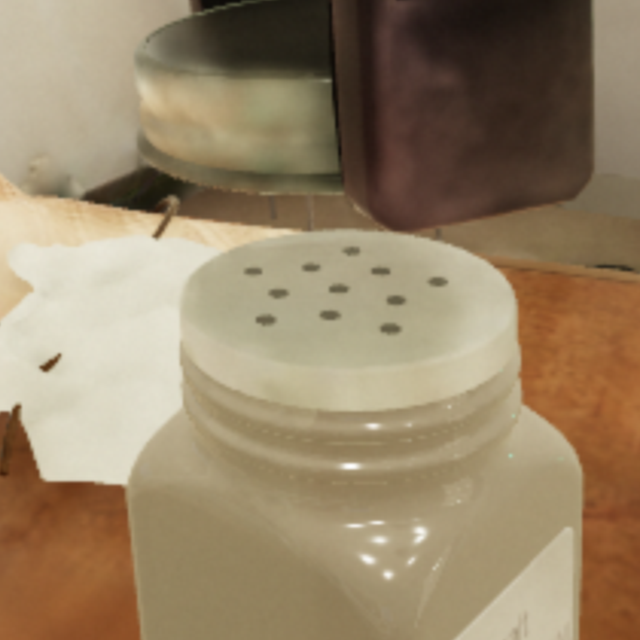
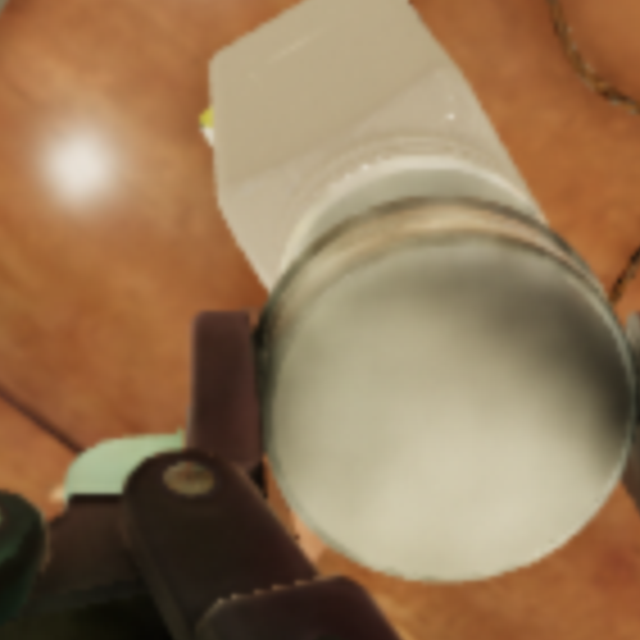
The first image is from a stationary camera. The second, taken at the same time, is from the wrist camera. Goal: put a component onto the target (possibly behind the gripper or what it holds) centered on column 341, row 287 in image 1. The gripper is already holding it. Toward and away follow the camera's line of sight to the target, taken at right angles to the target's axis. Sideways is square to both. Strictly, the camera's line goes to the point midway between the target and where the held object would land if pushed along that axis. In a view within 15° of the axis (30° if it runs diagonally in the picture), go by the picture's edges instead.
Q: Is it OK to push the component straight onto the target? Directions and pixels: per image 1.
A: No. Swing the component's back end 2° to the right, pivoting on its leading end. Shift the component 3 mm further from the camera. Then guide it straight on.
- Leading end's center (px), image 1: (334, 123)
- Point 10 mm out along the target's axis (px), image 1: (338, 207)
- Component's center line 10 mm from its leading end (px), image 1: (327, 37)
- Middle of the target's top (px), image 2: (423, 303)
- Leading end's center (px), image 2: (432, 371)
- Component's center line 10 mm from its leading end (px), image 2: (448, 410)
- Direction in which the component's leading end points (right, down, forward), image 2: [0.01, -0.22, 0.98]
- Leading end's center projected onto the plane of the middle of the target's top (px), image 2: (403, 295)
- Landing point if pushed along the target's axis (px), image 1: (341, 298)
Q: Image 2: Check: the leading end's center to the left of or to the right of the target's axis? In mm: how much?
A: 2 mm left
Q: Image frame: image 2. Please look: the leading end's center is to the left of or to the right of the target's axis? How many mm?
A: 2 mm left
